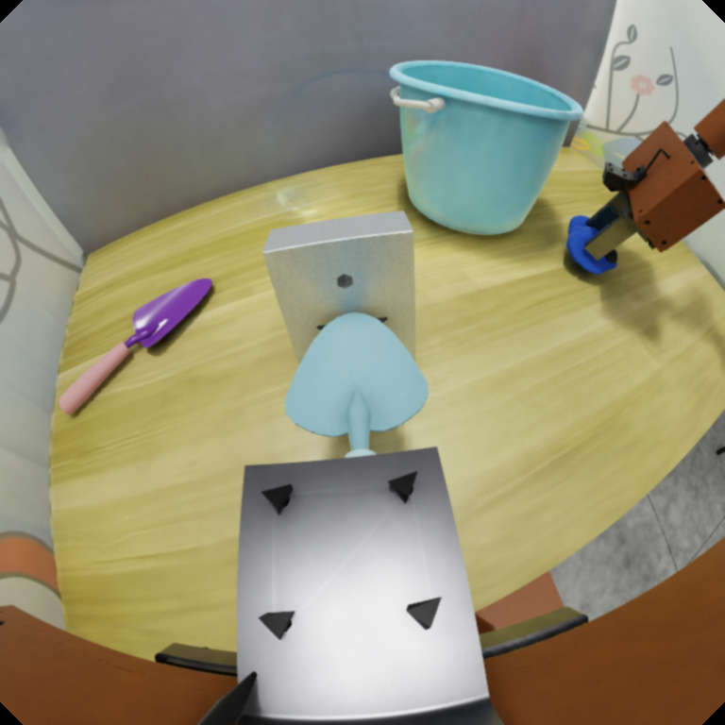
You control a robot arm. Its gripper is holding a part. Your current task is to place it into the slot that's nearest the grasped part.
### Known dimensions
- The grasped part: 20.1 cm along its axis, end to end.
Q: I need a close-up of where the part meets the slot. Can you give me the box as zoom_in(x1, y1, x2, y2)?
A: zoom_in(210, 250, 480, 520)
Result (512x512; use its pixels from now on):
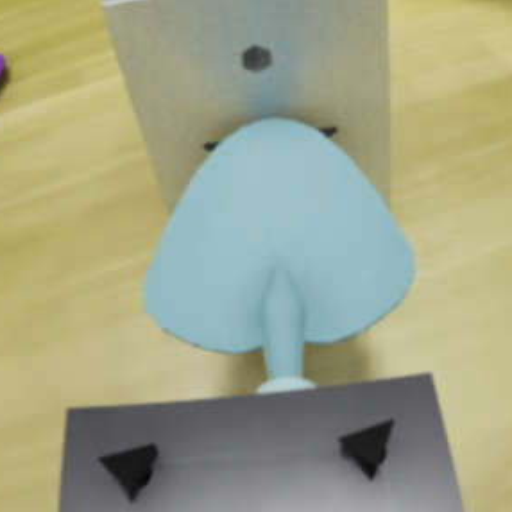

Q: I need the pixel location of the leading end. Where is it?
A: [267, 120]

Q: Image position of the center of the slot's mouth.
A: [271, 146]

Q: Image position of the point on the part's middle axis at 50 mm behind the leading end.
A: [276, 230]

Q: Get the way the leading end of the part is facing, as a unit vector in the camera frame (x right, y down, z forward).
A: [-0.07, -0.73, 0.68]

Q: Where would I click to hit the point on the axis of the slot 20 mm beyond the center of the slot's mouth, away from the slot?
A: [274, 185]

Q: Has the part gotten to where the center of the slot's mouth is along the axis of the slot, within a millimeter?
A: yes

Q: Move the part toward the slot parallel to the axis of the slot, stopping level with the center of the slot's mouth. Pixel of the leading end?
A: [267, 120]

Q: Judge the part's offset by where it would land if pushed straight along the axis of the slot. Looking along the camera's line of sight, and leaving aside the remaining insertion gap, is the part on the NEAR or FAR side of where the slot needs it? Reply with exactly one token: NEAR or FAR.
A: NEAR

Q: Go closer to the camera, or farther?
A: Farther.

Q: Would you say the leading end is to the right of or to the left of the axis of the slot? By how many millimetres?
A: left, 0.6 mm

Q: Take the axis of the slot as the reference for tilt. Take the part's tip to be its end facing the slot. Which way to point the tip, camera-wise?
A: Away from the camera.
